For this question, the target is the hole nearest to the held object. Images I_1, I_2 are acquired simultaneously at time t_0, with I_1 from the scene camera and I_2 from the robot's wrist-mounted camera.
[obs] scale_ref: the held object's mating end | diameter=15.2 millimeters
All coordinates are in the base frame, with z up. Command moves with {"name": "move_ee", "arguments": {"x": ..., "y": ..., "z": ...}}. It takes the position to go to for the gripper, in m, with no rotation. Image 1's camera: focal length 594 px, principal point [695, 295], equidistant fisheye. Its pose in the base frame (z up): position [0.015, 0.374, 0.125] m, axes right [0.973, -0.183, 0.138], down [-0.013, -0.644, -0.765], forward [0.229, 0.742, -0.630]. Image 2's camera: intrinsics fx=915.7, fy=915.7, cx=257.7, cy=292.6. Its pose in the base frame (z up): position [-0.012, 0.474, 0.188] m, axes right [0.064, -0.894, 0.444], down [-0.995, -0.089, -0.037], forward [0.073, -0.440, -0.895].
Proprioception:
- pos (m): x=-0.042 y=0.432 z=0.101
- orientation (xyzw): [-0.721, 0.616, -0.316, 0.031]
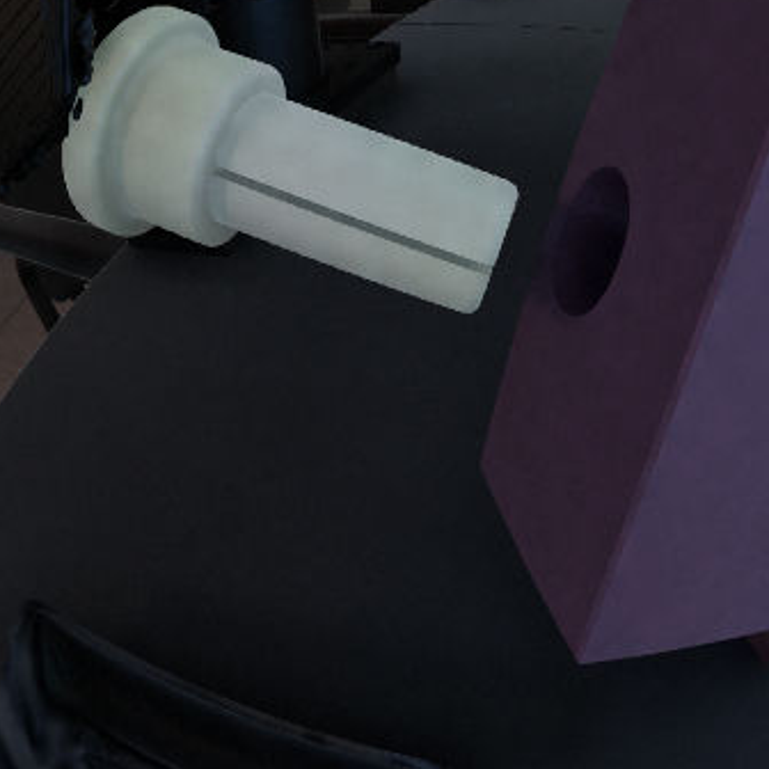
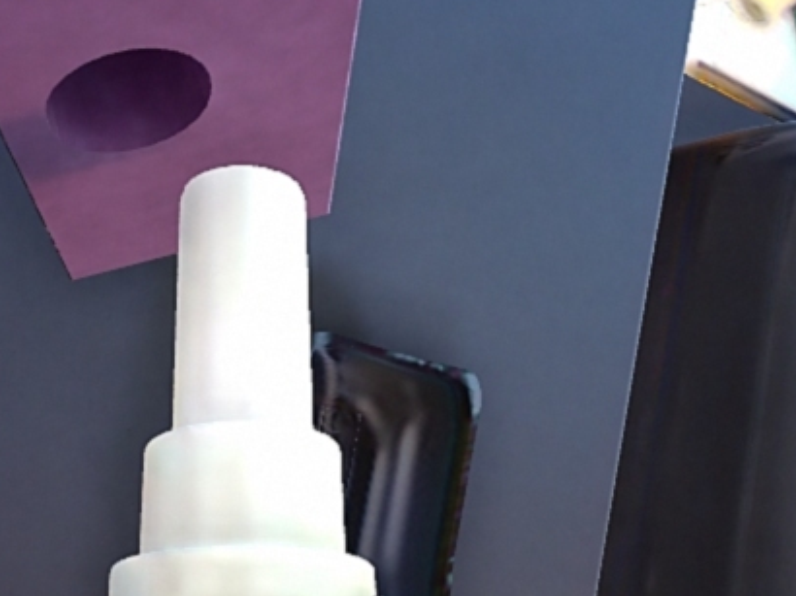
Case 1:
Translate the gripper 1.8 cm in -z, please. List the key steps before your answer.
Now at x=-0.042 y=0.432 z=0.101
Move by x=0.000 y=0.000 z=-0.018
x: -0.042 + 0.000 = -0.042
y: 0.432 + 0.000 = 0.432
z: 0.101 - 0.018 = 0.083
=> {"name": "move_ee", "arguments": {"x": -0.042, "y": 0.432, "z": 0.083}}
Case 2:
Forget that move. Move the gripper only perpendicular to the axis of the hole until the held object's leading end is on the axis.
{"name": "move_ee", "arguments": {"x": -0.045, "y": 0.442, "z": 0.100}}
